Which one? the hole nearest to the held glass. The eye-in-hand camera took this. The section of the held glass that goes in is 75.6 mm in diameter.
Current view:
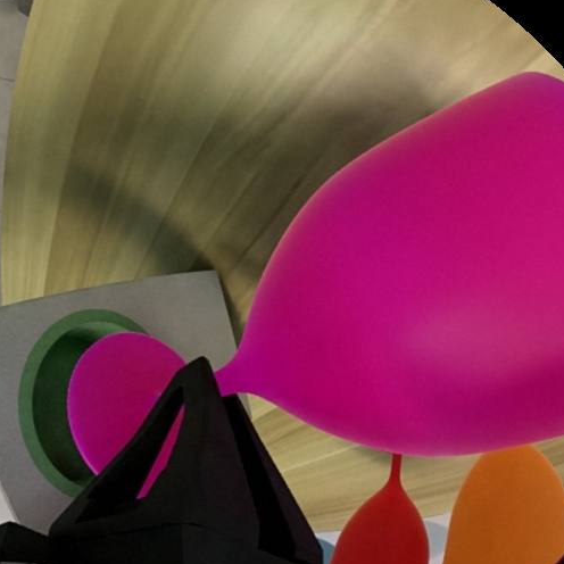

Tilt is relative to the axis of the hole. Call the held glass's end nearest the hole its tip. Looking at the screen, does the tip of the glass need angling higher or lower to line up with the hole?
Higher
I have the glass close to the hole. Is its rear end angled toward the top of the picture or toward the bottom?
Top
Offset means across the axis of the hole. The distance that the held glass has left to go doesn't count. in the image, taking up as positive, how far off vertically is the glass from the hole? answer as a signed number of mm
-4.5 mm
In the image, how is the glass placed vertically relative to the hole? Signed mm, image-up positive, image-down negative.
-4.5 mm
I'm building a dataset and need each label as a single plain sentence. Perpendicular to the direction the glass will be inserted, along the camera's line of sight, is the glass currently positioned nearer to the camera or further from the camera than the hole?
It is positioned further from the camera.
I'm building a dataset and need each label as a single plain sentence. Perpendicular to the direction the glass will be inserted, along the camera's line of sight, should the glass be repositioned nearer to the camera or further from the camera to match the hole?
It should be repositioned nearer to the camera.
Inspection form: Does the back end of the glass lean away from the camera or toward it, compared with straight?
The back end leans 6° toward the camera.
